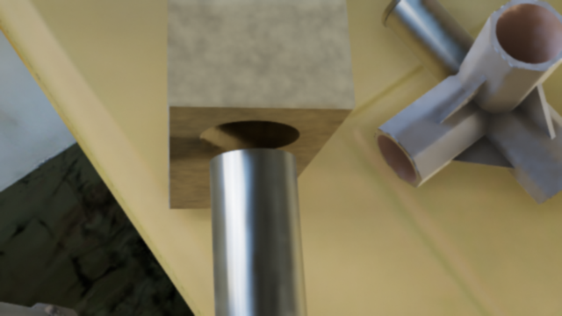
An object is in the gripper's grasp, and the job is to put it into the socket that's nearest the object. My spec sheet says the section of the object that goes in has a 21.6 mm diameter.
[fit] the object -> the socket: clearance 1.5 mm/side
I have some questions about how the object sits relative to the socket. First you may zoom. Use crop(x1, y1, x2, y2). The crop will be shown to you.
crop(80, 16, 380, 316)
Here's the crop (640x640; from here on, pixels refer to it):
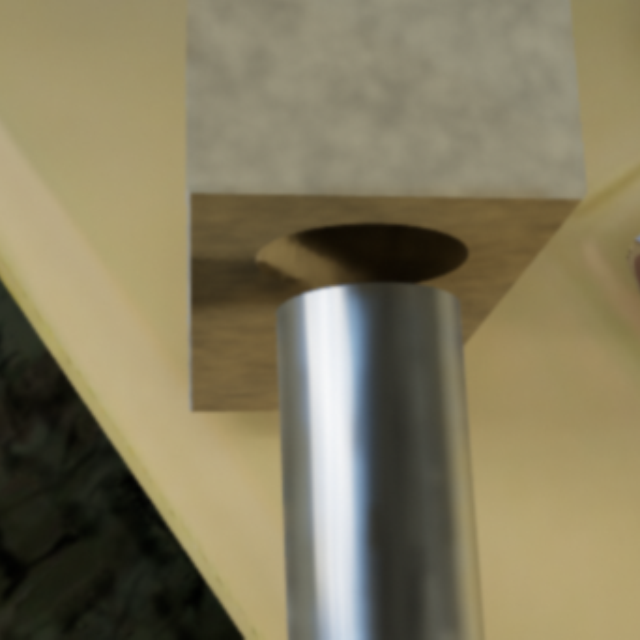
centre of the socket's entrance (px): (362, 259)
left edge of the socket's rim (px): (255, 263)
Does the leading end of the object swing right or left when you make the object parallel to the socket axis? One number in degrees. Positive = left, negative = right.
-1
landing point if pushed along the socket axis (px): (366, 268)
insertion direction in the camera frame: [-0.05, -0.96, 0.27]
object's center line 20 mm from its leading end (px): (377, 476)
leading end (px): (368, 307)
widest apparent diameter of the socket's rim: 213 px
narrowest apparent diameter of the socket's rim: 66 px
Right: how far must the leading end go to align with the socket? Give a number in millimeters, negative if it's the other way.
-0.5
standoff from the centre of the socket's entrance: 4.8 mm
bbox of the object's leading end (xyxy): [276, 280, 459, 330]
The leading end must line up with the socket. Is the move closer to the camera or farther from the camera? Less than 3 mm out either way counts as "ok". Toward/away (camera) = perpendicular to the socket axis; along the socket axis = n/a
closer
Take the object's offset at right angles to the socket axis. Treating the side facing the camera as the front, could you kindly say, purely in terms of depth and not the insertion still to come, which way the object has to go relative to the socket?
Toward the front
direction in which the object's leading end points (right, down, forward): [-0.07, -0.96, 0.27]
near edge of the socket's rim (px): (360, 223)
